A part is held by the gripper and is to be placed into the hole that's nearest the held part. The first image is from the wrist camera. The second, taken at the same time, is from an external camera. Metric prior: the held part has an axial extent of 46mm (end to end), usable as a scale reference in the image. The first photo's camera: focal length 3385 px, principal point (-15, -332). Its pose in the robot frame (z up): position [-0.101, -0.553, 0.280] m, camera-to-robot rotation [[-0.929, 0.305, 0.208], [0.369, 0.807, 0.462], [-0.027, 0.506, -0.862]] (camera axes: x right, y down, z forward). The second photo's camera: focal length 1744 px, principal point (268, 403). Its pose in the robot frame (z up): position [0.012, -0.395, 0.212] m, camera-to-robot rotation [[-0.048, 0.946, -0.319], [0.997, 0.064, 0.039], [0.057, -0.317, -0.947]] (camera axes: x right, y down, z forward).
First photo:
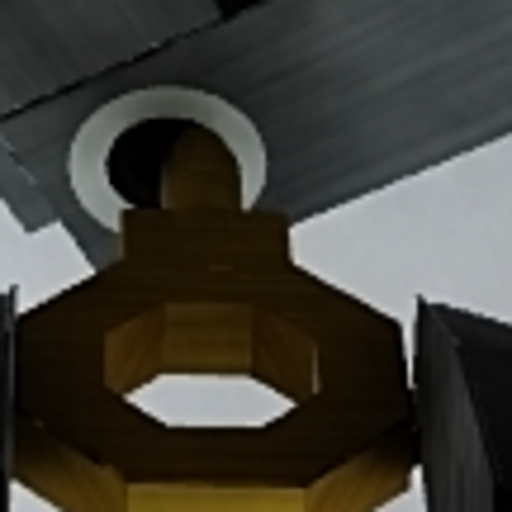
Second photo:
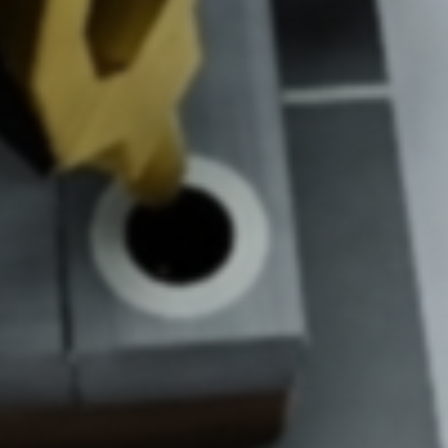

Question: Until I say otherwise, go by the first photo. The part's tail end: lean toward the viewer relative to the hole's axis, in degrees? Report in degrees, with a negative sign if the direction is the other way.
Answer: 7
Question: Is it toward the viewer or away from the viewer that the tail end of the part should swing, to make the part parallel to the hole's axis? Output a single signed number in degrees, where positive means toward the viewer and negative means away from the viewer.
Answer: -7
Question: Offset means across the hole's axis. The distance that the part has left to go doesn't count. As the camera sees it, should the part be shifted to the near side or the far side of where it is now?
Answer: the far side
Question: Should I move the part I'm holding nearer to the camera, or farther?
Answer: I should move it farther.
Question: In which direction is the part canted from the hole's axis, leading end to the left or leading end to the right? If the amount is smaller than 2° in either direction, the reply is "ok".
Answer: ok
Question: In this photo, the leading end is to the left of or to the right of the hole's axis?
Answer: Right
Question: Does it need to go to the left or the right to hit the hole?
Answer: left
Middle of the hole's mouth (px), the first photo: (167, 165)
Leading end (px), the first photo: (199, 145)
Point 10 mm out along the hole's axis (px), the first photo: (170, 251)
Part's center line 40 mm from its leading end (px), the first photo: (213, 468)
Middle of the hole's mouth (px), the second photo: (179, 234)
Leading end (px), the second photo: (156, 189)
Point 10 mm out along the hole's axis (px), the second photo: (180, 183)
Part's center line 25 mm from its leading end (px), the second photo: (113, 23)
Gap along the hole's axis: 0.16 cm
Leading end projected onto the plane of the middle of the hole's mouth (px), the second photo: (156, 197)
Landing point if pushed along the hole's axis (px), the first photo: (198, 132)
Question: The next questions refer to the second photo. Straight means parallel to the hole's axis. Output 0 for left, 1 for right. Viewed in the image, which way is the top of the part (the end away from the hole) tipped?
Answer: 0
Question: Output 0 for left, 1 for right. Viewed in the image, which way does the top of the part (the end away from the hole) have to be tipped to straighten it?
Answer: 1
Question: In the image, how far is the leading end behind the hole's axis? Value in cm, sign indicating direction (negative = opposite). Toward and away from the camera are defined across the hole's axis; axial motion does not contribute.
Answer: 0.34
